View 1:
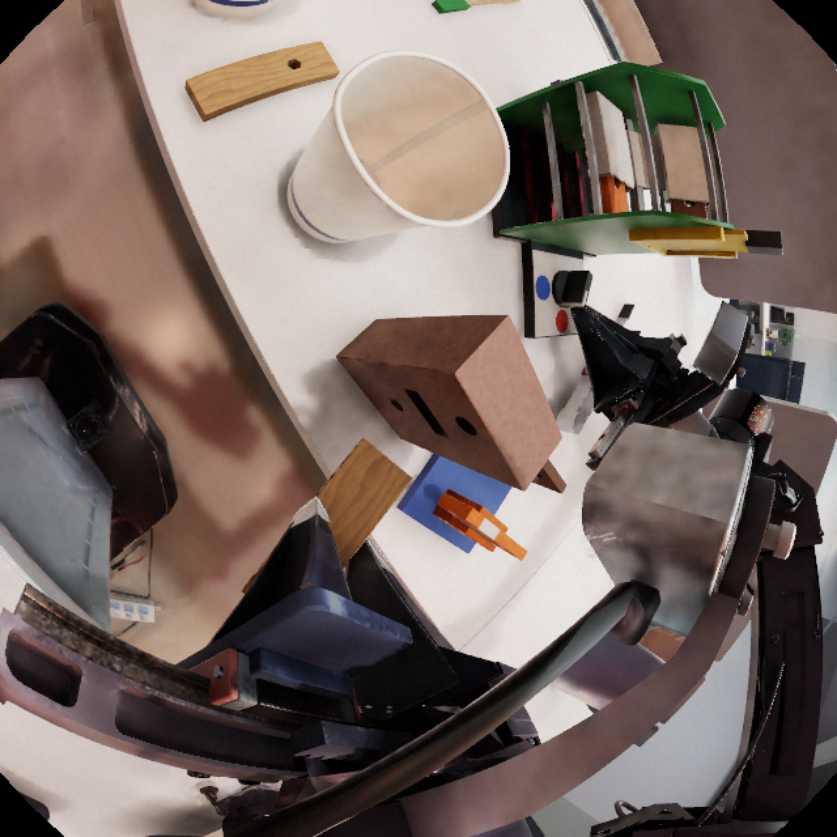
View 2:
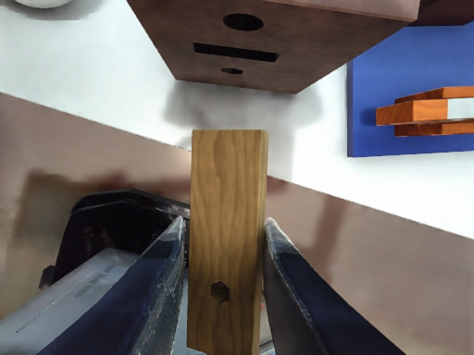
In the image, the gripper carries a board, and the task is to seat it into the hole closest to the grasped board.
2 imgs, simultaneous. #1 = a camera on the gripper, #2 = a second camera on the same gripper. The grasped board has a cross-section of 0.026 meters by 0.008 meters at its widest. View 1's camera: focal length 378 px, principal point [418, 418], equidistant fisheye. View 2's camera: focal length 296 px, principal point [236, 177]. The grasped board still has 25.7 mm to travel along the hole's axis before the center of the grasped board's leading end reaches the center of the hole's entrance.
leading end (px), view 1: [386, 458]
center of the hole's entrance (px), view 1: [426, 414]
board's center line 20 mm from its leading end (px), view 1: [356, 496]
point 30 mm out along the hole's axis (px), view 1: [379, 465]
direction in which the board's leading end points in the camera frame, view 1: [0.59, -0.75, 0.29]
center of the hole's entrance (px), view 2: [236, 53]
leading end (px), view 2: [229, 130]
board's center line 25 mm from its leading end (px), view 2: [227, 202]
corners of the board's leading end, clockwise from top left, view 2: [191, 129], [262, 129], [269, 131], [202, 131]
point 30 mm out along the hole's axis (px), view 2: [227, 142]
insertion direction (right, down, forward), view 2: [0.10, -0.99, -0.10]
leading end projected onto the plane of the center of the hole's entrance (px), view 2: [237, 53]
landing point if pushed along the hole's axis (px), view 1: [426, 414]
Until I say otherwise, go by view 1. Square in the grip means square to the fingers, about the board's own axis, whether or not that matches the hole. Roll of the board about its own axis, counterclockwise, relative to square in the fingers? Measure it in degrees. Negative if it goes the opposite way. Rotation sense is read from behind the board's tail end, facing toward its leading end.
26.5
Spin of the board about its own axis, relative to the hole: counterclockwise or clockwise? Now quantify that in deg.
27.2 degrees counterclockwise
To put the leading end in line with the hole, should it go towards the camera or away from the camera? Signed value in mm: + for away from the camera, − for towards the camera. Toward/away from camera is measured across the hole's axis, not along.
-0.5
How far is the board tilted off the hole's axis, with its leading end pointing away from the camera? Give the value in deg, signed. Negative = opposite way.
-0.2
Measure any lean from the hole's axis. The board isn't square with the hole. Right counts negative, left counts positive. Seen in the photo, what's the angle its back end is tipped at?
-4.2°
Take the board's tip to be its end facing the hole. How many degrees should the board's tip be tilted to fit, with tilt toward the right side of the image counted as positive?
4.2°
